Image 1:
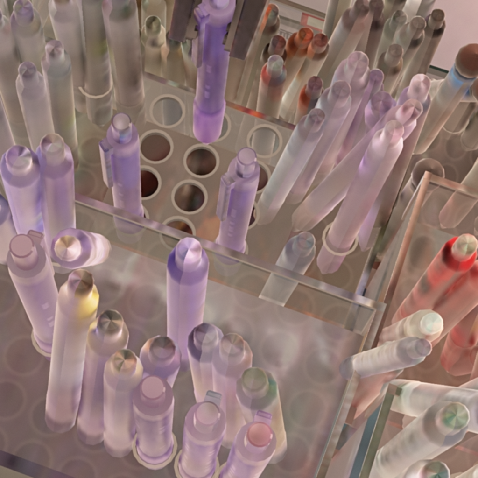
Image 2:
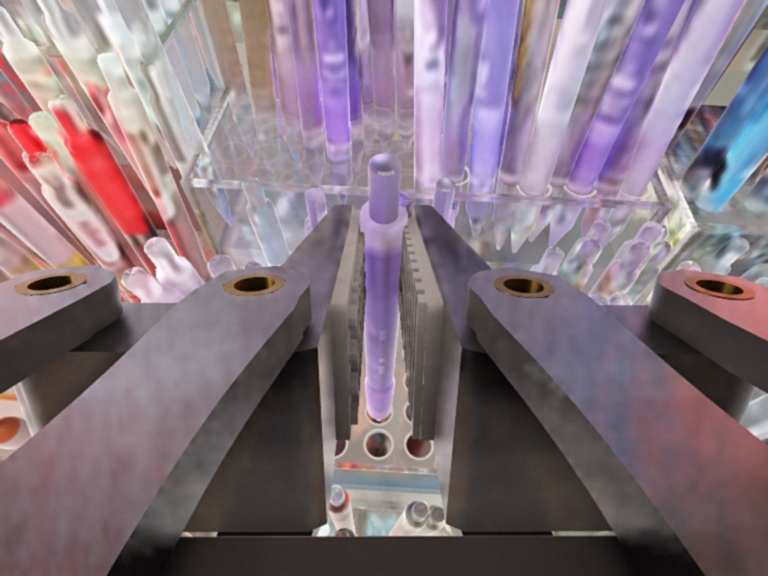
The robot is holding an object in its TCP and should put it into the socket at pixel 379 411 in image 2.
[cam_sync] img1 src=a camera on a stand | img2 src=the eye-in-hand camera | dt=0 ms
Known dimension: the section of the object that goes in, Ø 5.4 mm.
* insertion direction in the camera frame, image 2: [-0.02, 0.56, 0.83]
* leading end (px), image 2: (379, 419)
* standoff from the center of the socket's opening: 4.9 mm
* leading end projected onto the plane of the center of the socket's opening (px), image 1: (205, 147)
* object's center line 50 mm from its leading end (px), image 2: (380, 375)
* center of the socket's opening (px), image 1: (201, 160)
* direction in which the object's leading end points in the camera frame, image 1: [-0.05, 0.25, 0.97]
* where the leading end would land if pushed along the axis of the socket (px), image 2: (379, 422)
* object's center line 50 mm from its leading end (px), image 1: (210, 98)
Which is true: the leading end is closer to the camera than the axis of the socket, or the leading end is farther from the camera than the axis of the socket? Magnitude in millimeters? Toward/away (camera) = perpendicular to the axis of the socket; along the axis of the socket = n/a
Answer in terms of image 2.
closer, 5.5 mm
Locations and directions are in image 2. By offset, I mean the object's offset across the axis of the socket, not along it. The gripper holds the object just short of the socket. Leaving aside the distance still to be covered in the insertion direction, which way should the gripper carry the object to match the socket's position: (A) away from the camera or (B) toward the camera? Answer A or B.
A
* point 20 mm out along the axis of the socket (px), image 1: (202, 143)
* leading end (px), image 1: (205, 143)
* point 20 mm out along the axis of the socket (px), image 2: (379, 396)
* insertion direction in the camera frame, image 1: [-0.05, 0.26, 0.97]
